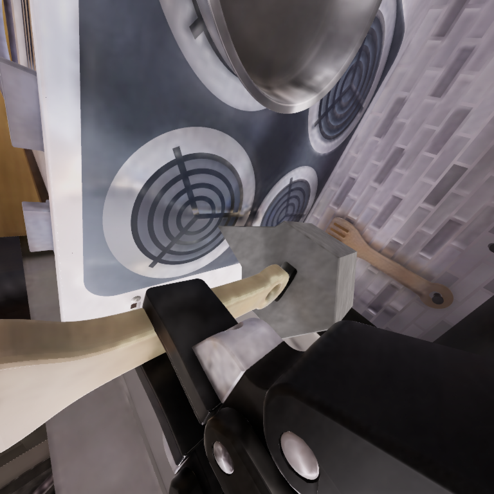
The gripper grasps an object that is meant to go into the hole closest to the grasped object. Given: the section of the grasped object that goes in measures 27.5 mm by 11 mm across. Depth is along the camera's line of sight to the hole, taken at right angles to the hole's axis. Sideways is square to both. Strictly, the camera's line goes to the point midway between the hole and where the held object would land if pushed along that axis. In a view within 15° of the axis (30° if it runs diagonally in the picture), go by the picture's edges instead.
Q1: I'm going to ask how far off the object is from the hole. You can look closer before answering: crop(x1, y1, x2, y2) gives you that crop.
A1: crop(230, 240, 340, 350)
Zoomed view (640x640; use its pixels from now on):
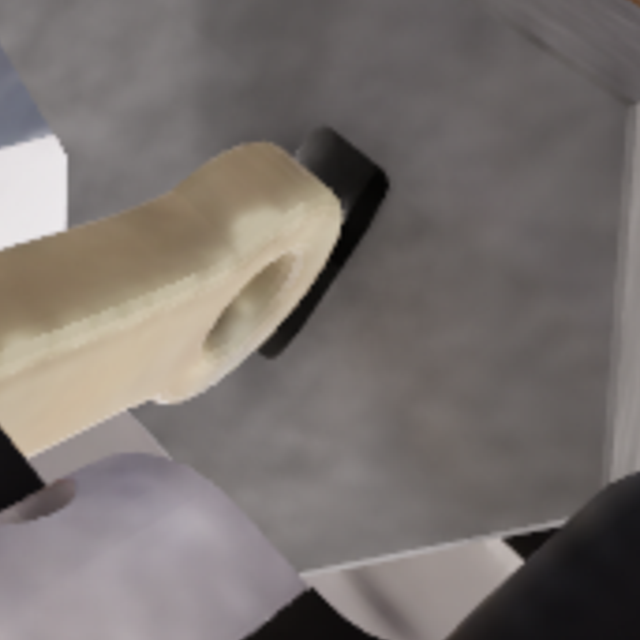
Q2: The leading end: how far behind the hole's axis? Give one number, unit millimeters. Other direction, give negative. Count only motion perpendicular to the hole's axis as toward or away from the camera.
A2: -2.3
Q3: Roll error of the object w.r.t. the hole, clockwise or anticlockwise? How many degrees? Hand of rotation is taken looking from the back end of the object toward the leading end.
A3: 1° clockwise
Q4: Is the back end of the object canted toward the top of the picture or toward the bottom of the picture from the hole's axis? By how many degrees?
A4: 1° up
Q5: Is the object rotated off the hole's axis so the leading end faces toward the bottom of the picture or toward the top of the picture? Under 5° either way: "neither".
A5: neither
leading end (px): (287,246)
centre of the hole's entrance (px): (295,245)
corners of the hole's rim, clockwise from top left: (317,116), (399,182), (275,368), (204,300)
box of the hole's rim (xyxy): [204, 116, 399, 368]
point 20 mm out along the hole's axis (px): (198,282)
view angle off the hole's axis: 32°
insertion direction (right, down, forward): [0.63, -0.05, 0.77]
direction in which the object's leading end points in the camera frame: [0.65, -0.05, 0.76]
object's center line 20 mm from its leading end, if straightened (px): (184,285)
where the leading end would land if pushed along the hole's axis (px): (311,237)
